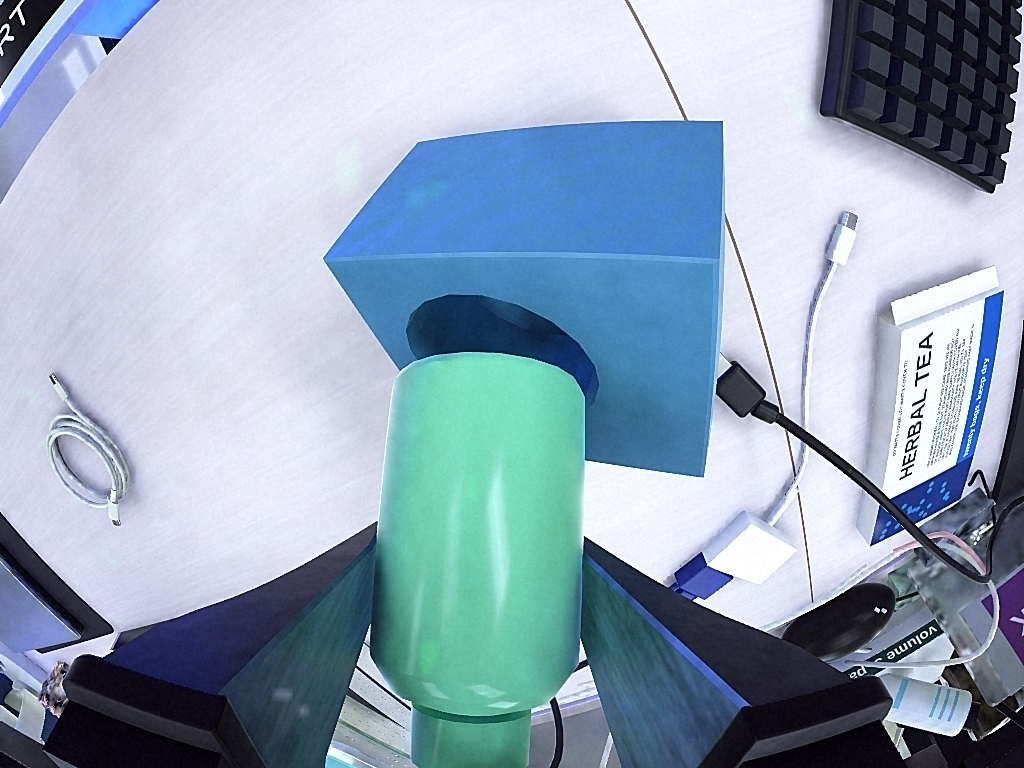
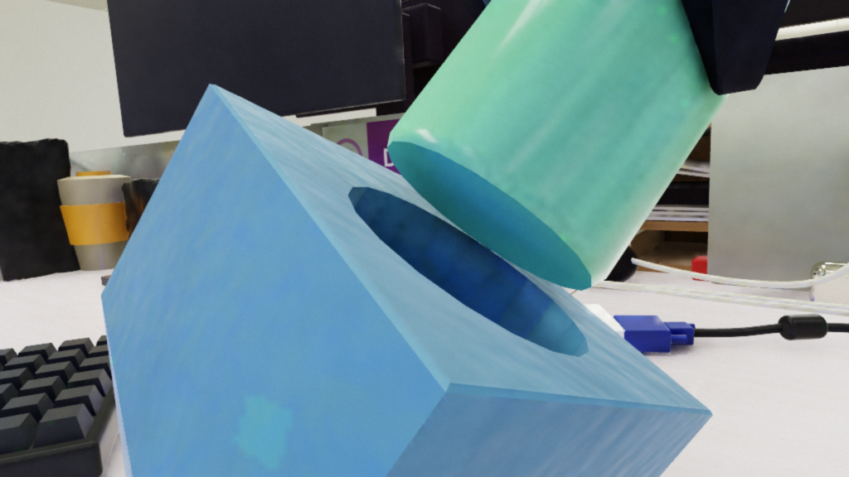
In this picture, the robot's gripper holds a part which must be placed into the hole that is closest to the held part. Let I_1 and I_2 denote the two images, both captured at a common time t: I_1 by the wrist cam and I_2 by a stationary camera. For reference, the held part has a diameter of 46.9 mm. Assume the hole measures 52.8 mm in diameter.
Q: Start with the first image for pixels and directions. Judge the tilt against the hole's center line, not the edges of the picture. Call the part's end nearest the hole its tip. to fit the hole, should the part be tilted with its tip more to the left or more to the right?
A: right
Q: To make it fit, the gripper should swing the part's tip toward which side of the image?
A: Right
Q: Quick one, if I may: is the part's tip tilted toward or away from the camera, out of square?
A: Toward
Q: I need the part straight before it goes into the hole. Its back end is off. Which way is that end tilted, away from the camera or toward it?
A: Away from the camera.
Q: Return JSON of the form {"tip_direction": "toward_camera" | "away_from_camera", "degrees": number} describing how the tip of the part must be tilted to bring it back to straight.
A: {"tip_direction": "away_from_camera", "degrees": 8}
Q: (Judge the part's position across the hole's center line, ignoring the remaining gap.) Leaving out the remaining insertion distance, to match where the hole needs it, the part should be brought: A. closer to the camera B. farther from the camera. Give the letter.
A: B
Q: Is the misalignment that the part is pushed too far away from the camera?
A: No
